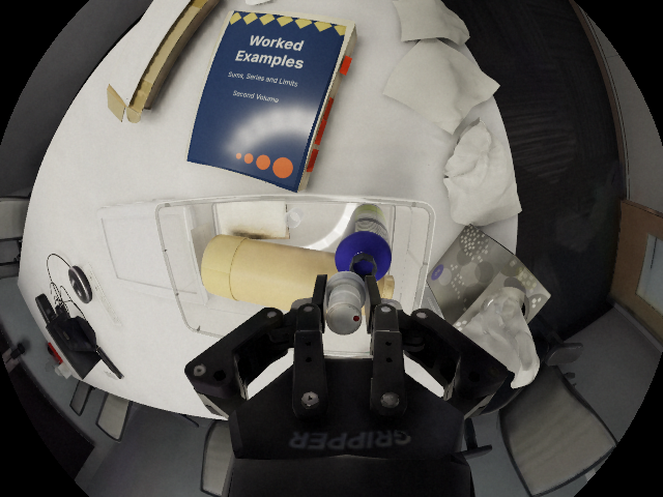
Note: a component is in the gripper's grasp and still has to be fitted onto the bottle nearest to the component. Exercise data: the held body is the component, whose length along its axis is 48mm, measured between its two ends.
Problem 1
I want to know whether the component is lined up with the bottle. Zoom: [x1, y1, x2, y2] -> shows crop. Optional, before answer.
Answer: [270, 240, 400, 370]
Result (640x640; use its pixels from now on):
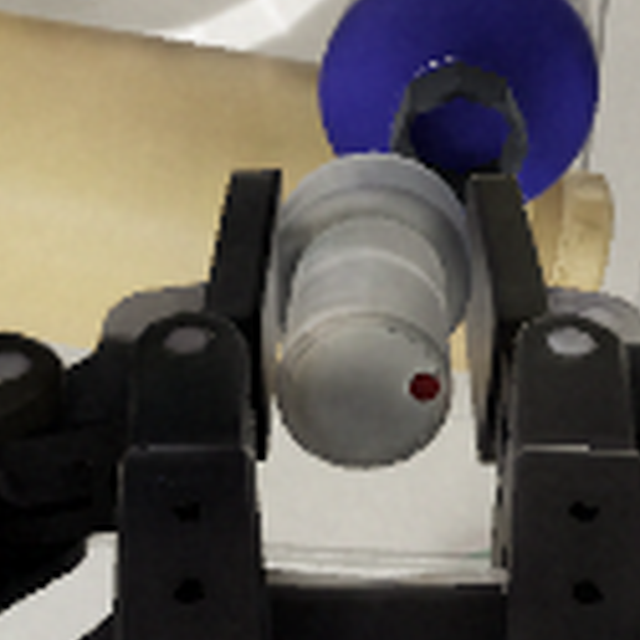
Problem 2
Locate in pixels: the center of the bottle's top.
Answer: [459, 153]
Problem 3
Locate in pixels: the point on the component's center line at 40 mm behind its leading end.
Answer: [378, 364]
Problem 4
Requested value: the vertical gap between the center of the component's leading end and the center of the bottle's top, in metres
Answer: 0.0295 m
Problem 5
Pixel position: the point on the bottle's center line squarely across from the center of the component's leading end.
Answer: [465, 246]
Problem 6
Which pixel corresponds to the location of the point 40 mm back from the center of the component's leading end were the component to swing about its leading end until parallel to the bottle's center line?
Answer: [355, 426]
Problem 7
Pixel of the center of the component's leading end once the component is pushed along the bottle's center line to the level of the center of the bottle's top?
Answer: [378, 153]
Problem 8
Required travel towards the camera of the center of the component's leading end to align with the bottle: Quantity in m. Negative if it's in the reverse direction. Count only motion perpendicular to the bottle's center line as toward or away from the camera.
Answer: +0.0002
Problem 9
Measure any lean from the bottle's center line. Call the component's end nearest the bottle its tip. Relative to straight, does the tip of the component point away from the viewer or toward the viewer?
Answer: away
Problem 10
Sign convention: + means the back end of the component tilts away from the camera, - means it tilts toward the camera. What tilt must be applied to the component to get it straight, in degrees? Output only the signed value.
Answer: +12.1
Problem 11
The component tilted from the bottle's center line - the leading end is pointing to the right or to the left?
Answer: left
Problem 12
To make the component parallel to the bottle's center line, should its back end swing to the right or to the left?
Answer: left
